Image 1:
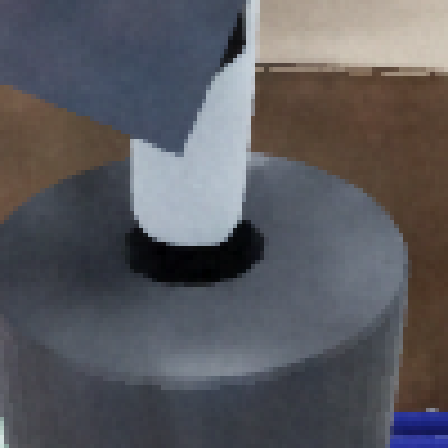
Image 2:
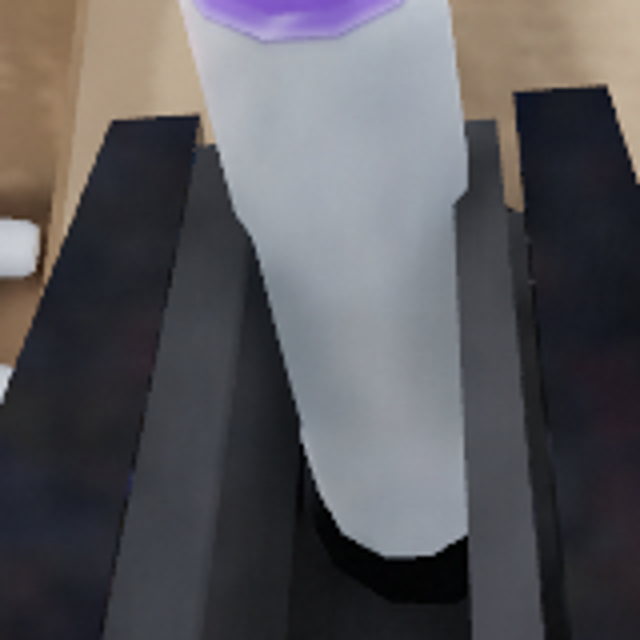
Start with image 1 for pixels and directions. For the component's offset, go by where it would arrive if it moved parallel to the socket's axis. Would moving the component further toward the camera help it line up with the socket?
Yes

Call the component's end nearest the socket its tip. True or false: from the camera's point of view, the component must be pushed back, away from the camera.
False

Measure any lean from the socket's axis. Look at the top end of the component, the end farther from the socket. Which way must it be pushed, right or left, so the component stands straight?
Left

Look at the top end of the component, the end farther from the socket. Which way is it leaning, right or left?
Right

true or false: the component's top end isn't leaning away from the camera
false
